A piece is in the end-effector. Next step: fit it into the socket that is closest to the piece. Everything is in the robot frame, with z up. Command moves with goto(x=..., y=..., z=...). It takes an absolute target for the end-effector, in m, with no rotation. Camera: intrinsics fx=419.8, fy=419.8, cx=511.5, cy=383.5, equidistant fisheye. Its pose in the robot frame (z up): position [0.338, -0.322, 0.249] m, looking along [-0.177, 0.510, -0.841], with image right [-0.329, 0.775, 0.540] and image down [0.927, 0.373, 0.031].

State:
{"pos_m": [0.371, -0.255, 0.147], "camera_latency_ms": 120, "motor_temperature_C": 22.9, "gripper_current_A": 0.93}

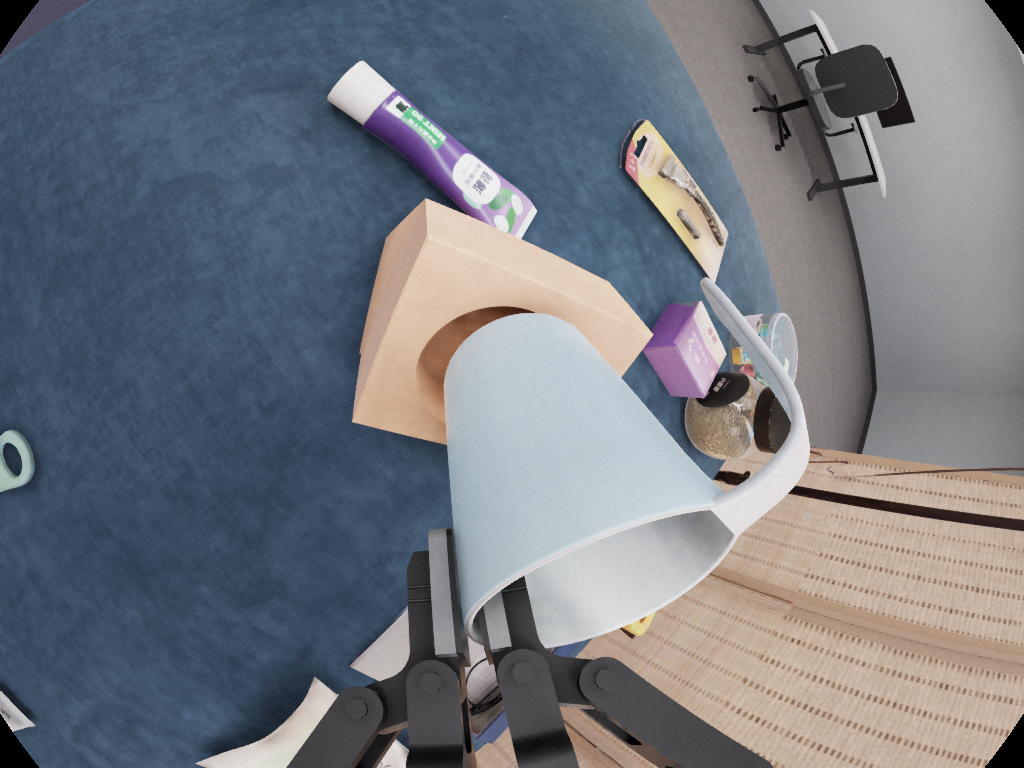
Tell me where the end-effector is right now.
[0.371, -0.255, 0.147]

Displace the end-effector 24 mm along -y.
goto(x=0.371, y=-0.279, z=0.147)

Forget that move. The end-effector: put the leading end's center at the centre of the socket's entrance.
goto(x=0.372, y=-0.260, z=0.135)

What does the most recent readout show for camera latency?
120 ms
